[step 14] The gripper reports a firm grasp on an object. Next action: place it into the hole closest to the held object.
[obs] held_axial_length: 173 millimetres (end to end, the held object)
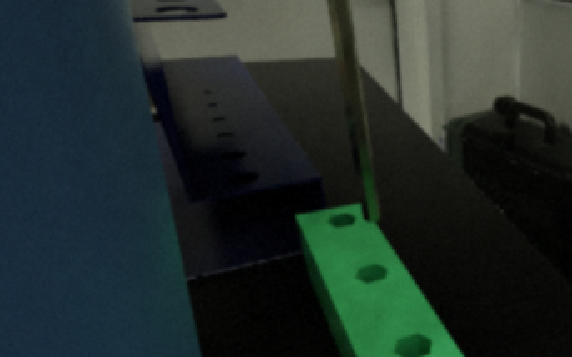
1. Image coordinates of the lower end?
[372, 219]

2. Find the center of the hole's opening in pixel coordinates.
[371, 273]

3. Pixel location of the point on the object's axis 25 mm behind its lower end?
[362, 125]

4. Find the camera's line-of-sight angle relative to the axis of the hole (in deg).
55°

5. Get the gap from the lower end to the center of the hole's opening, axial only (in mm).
15 mm

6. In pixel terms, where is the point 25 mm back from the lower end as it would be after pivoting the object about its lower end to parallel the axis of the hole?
[359, 125]

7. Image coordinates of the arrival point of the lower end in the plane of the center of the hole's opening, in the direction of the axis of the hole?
[378, 266]

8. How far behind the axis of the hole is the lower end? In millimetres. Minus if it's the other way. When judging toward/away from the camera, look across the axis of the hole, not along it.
3

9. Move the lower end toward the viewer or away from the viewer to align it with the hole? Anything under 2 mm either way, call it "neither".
toward

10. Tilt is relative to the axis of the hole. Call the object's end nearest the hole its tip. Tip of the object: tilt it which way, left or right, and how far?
2° to the right

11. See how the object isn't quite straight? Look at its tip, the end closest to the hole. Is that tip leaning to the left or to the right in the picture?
Left
